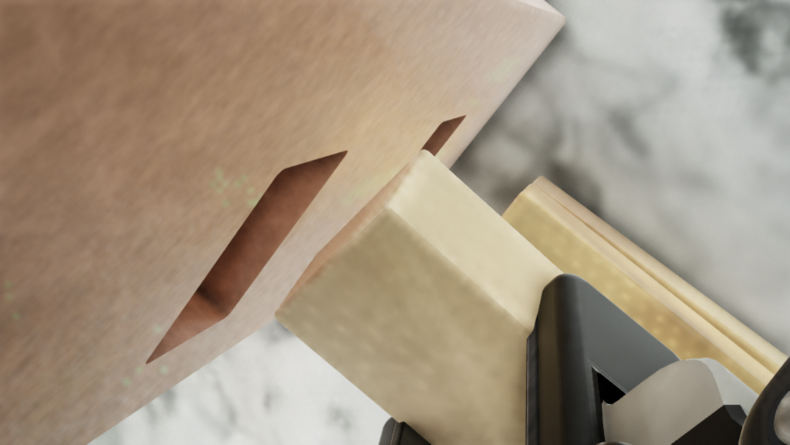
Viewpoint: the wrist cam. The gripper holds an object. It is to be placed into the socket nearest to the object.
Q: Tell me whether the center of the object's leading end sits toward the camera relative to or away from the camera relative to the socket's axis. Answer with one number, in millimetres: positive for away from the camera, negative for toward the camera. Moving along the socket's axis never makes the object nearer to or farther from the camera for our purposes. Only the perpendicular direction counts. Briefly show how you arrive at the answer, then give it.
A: Leading end at x=346, y=232, socket at x=250, y=253
Gap along the axis ≈ 6.3 mm
Pushed straight in, it lands at x=308, y=199
Its miss has a component of 6.5 px away from the camera
Scale that way ≈ 1.82 px/mm
Offset = 6.5 / 1.82 = 3.6 mm
Answer: 3.6
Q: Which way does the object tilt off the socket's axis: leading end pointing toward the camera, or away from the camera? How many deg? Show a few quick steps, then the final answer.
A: If it were straight, the object would be seen about 81° from end-on
It's seen about 95° from end-on
Its rear end leans 95 - 81 = 14° away from the camera, so its leading end points toward the camera
Answer: 14° toward
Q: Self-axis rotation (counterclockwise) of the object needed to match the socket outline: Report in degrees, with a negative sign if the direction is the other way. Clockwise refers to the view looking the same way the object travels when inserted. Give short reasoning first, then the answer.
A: Across its leading end, its midline runs from x=293, y=284 to x=406, y=172
Matched to the socket, that would run from x=284, y=297 to x=413, y=161
So it's rolled about 15° counterclockwise
Answer: -15
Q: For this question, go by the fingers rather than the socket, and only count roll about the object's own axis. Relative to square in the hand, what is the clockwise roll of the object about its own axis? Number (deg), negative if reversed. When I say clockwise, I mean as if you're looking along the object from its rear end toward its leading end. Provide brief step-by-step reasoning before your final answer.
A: Across its leading end, its midline runs from x=293, y=284 to x=406, y=172
Square in the fingers, that would run from x=286, y=294 to x=412, y=163
So it's rolled about 12° counterclockwise
Answer: -12
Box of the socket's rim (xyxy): [142, 149, 350, 366]
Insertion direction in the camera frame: [-0.75, -0.65, 0.12]
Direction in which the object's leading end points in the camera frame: [-0.74, -0.66, -0.13]
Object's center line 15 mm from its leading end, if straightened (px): x=438, y=312
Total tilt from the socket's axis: 14°
